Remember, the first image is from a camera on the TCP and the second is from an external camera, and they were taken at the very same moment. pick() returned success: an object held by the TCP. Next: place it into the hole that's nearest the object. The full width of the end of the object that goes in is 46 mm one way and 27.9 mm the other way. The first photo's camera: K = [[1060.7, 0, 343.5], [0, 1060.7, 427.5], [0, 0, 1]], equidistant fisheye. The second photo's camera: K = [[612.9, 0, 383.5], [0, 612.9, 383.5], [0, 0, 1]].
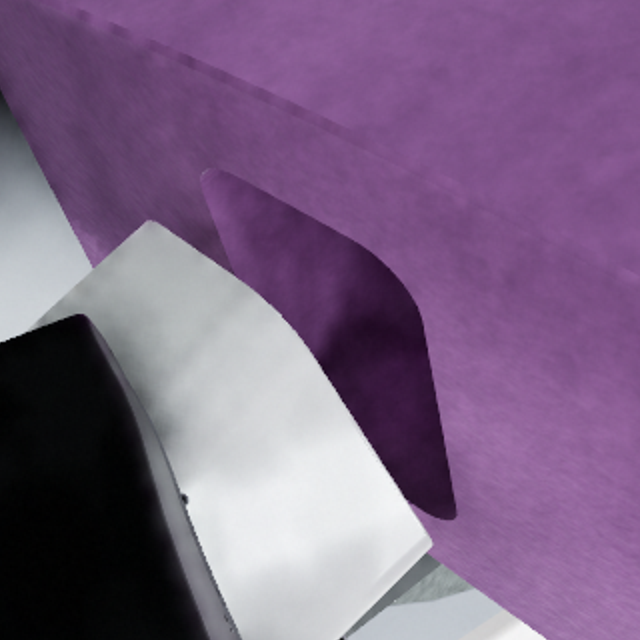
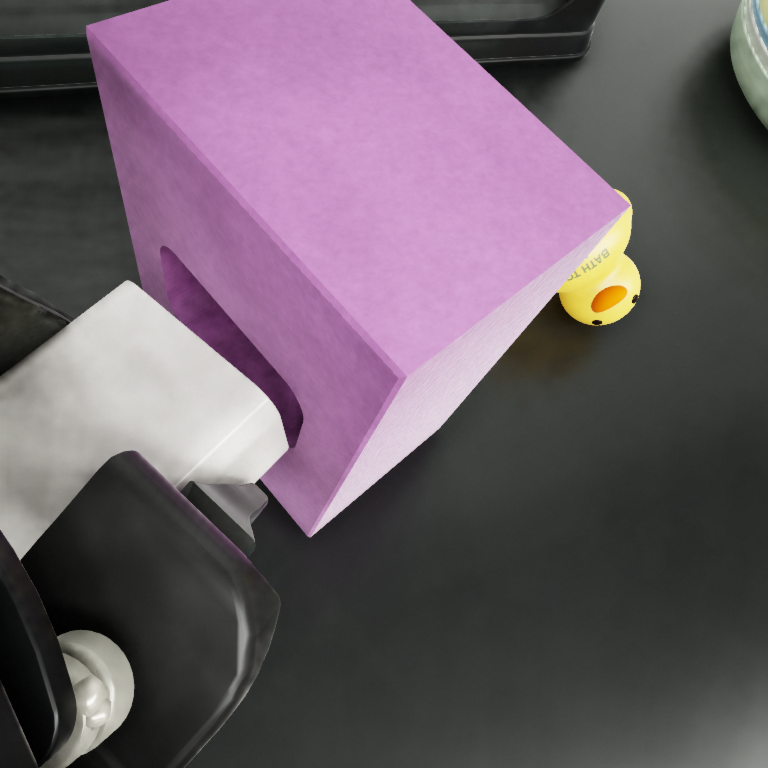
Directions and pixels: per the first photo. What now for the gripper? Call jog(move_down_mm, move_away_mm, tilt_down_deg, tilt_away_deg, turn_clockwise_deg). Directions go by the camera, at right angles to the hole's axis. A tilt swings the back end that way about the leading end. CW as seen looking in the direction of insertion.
jog(0.6, -0.5, 0, -9, 9)

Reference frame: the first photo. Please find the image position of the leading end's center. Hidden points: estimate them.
(298, 392)

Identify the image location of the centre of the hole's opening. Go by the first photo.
(337, 362)

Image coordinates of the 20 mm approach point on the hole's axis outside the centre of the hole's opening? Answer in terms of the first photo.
(204, 492)

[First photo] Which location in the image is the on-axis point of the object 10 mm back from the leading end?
(230, 458)

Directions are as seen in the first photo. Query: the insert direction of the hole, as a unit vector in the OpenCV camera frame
[0.67, -0.68, 0.30]

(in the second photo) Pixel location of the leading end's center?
(209, 367)

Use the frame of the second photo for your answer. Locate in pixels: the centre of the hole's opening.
(229, 352)

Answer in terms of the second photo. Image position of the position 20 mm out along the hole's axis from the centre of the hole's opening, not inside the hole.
(147, 403)

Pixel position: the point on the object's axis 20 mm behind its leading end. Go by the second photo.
(133, 431)

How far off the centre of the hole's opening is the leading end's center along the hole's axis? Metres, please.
0.0053 m

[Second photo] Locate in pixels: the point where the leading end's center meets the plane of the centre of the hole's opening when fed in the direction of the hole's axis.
(229, 354)

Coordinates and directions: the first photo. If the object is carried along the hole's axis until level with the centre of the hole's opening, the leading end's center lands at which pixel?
(332, 359)
